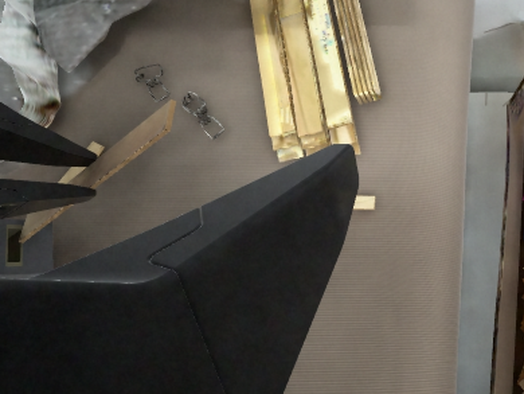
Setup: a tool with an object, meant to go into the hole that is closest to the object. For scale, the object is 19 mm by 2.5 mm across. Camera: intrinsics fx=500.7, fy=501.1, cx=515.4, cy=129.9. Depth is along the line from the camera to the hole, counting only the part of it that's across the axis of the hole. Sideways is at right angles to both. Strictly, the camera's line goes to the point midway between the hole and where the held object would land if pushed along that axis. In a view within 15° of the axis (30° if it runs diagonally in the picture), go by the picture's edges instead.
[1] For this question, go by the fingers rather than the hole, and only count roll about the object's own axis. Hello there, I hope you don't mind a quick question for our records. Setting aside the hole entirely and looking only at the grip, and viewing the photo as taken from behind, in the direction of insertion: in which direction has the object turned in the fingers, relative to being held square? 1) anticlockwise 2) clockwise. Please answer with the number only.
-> 2

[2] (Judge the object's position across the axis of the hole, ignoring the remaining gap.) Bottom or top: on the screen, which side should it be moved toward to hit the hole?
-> bottom

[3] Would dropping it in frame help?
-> Yes

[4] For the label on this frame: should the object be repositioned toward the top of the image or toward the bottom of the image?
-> Bottom

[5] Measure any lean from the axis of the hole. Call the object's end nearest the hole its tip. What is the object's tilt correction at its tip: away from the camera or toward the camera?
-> The tip needs 7° toward the camera.

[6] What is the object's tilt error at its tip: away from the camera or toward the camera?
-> The tip is off by 7° away from the camera.

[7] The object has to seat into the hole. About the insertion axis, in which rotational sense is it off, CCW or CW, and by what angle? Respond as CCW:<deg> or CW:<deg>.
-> CW:12
